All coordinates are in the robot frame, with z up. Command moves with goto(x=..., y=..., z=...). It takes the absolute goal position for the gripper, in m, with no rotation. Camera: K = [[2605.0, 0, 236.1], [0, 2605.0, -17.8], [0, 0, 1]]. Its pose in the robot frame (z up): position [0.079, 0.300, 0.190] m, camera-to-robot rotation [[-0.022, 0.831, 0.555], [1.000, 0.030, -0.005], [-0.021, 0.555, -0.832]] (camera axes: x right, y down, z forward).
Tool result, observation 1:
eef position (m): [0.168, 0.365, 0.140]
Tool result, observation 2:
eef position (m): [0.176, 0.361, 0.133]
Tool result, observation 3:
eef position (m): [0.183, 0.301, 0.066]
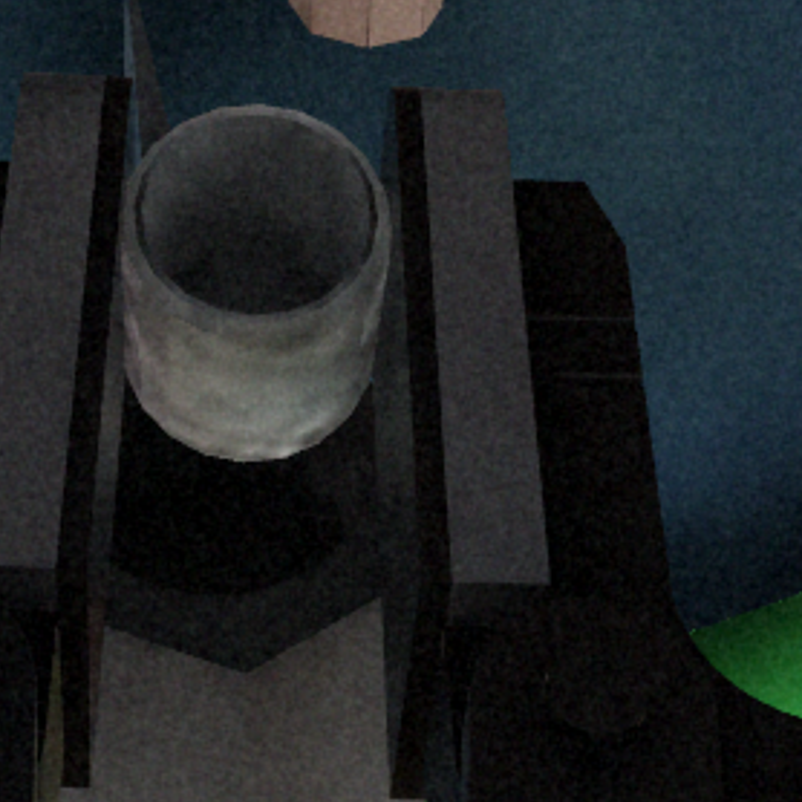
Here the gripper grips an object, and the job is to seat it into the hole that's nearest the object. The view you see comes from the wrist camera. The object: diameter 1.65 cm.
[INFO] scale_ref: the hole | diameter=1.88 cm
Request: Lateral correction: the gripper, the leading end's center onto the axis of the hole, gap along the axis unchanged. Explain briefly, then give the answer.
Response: Now at [0.183, 0.301, 0.066]
Move by [0.000, -0.002, 0.005]
x: 0.183 + 0.000 = 0.183
y: 0.301 - 0.002 = 0.299
z: 0.066 + 0.005 = 0.071
Final answer: goto(x=0.183, y=0.299, z=0.071)
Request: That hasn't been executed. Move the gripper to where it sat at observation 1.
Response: goto(x=0.168, y=0.365, z=0.140)
